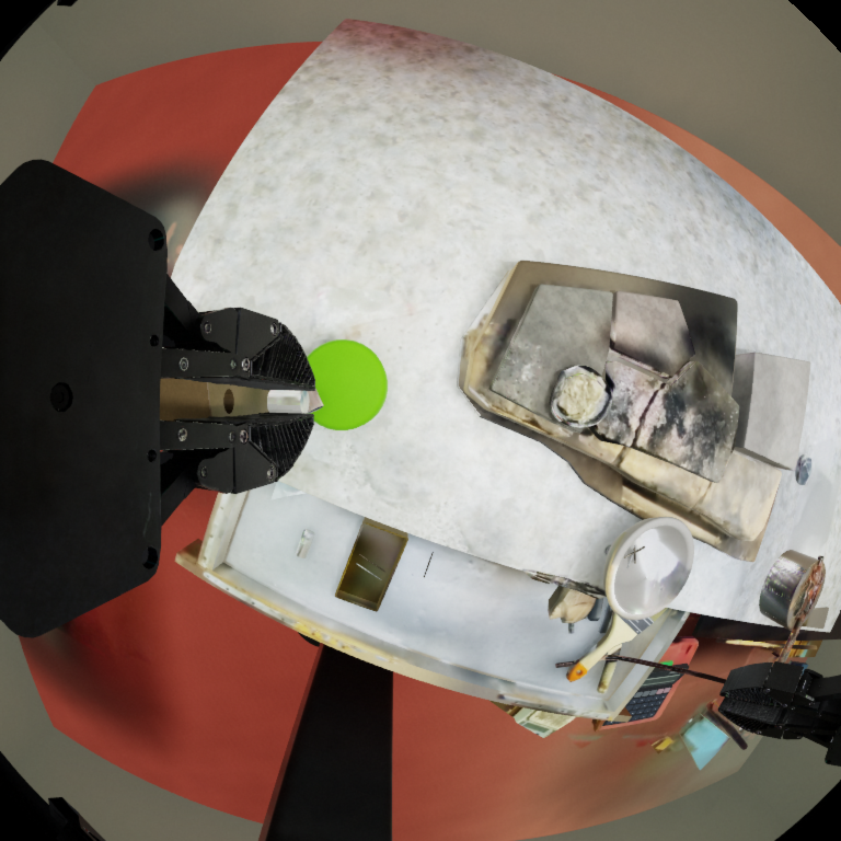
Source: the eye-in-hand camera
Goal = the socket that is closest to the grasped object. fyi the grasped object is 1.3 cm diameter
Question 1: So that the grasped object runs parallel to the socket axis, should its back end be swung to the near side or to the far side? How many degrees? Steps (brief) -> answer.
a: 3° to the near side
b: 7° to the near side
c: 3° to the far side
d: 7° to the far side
If it were straight, the grasped object would be seen about 71° from end-on
It's seen about 64° from end-on
Its back end leans 71 - 64 = 7° to the near side, so its leading end points to the far side
=> d
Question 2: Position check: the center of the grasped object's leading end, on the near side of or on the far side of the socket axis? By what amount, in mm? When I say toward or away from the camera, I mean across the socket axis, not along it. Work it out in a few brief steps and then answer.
Leading end at (271, 401), socket at (229, 401)
Gap along the axis ≈ 26.4 mm
Pushed straight in, it lands at (227, 402)
Its miss has a component of 1.9 px to the near side
Scale that way ≈ 0.77 px/mm
Offset = 1.9 / 0.77 = 2.5 mm
=> near side, 2.5 mm
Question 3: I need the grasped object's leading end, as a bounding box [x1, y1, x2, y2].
[266, 389, 276, 414]
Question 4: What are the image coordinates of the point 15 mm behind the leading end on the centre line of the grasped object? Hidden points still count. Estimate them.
(297, 401)
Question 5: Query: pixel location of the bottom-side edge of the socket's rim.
(229, 414)
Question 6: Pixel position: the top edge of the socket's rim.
(228, 388)
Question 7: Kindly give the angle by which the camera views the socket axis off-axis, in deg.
64°
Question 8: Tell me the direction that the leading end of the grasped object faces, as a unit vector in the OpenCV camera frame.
[-1.00, -0.03, 0.07]
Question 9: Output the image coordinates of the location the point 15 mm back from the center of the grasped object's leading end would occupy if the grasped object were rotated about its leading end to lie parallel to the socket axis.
(298, 401)
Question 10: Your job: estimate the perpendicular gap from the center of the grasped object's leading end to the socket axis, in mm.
2.6 mm
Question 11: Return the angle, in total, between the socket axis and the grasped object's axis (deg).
7°
